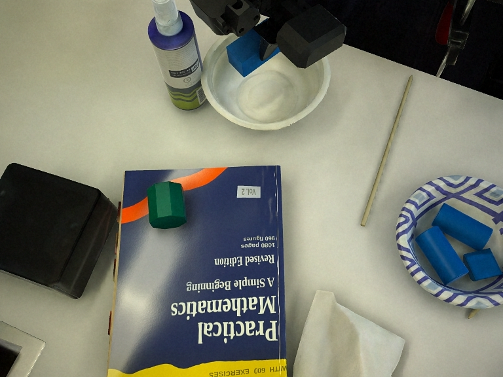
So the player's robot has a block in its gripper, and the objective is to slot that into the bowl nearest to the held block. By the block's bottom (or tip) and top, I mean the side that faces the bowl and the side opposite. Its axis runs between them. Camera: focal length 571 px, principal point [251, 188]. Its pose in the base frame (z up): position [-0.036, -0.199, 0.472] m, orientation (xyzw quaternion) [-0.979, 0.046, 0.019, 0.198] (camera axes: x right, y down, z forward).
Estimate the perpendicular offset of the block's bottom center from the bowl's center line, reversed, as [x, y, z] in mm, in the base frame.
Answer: [8.7, -7.6, 0.0]
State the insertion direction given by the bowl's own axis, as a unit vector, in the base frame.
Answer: [0.00, 0.00, -1.00]
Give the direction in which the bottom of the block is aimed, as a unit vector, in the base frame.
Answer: [0.02, 0.01, -1.00]
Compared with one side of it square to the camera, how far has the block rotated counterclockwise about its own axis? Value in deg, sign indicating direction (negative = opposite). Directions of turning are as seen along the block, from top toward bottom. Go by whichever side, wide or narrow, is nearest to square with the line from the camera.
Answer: +34
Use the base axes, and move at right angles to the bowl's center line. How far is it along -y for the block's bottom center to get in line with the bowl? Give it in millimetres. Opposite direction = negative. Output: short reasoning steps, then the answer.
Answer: Move right ≈ 8.9 mm, along [1.00, -0.03, 0.00]
Move farther from the camera ≈ -7.3 mm, along [0.03, 1.00, 0.00]
y: 8.9 × -0.03 + -7.3 × 1.0 = -7.6 mm
So: +7.6
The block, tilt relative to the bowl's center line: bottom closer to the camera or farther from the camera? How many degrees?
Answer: 1° farther
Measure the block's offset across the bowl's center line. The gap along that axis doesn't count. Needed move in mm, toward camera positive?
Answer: 7.3 mm
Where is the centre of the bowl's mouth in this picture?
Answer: [265, 72]
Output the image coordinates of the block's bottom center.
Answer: [256, 55]
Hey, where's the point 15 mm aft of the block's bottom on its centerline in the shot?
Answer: [255, 47]
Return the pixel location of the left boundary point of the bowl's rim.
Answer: [207, 76]
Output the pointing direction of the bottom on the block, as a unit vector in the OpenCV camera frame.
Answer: [0.07, 0.37, 0.92]
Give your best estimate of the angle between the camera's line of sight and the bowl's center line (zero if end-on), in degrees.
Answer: 34
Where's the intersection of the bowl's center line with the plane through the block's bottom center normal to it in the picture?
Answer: [264, 60]
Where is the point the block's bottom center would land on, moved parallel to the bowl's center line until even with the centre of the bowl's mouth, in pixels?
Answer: [257, 67]
